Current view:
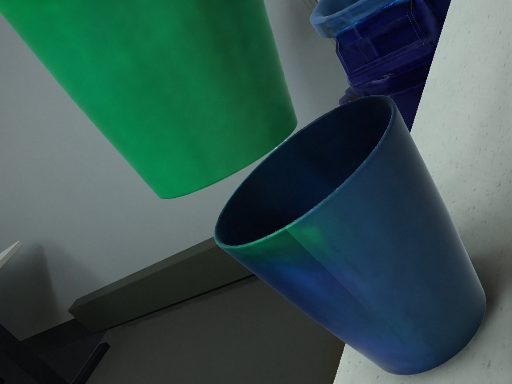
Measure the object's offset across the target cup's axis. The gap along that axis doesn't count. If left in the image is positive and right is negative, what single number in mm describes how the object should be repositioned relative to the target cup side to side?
-16.4 mm
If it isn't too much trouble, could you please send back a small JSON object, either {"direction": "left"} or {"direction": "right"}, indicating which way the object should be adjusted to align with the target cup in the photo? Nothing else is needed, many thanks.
{"direction": "right"}
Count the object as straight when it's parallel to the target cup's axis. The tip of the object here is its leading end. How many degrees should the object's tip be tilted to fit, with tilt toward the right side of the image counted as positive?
12°
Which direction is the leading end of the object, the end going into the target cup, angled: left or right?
left
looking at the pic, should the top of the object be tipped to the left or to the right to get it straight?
left
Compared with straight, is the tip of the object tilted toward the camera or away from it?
The tip is tilted 2° toward the camera.
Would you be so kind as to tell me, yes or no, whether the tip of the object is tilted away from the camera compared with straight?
No
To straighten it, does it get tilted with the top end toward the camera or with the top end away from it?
Top toward
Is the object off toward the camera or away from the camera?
toward the camera
